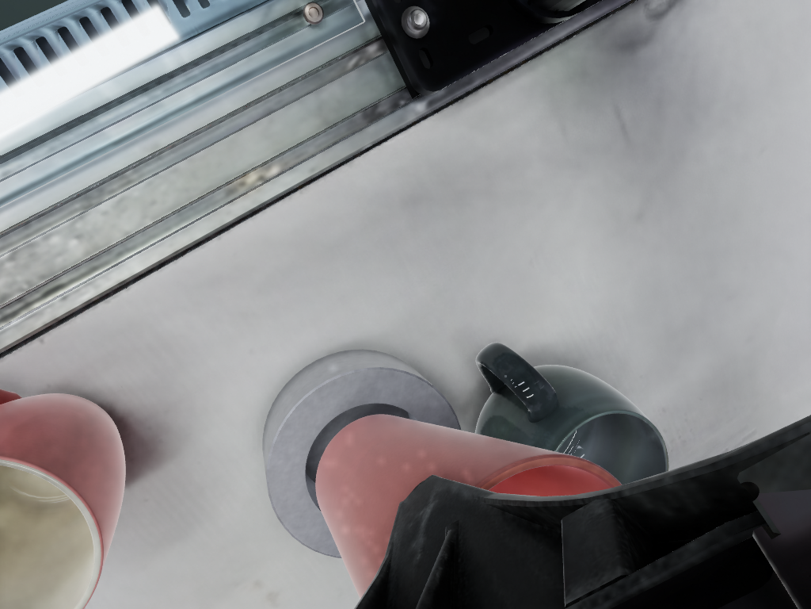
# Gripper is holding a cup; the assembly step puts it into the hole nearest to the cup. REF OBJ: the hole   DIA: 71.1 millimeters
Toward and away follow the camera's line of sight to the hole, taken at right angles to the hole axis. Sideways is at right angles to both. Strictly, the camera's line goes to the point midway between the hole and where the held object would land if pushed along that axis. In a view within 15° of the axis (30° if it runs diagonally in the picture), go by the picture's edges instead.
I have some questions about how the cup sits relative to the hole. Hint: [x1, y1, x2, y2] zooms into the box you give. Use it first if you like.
[260, 310, 510, 560]
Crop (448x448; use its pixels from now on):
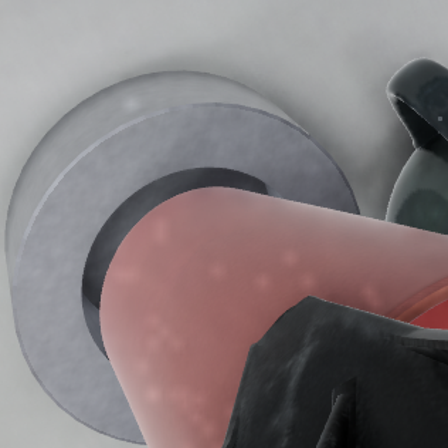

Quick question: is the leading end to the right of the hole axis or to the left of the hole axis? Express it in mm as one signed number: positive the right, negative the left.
-1

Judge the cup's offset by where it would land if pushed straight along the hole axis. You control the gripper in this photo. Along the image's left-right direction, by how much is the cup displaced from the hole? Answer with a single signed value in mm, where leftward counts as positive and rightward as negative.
+1 mm

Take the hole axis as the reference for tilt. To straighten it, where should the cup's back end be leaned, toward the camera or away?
It should be leaned away from the camera.
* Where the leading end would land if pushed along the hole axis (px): [183, 256]

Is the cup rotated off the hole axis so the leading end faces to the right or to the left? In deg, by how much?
10.3° left
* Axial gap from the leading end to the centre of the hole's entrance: 25 mm
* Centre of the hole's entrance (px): [198, 279]
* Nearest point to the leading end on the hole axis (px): [220, 318]
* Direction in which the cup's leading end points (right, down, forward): [-0.42, -0.02, 0.91]
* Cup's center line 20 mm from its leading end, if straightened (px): [223, 330]

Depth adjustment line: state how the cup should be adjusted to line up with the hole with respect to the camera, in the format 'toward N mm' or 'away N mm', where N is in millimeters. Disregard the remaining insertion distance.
away 9 mm

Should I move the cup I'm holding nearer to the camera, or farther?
I should move it farther.
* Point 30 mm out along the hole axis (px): [224, 326]
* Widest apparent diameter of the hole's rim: 238 px
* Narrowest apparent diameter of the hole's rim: 207 px
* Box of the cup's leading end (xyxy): [99, 186, 300, 404]
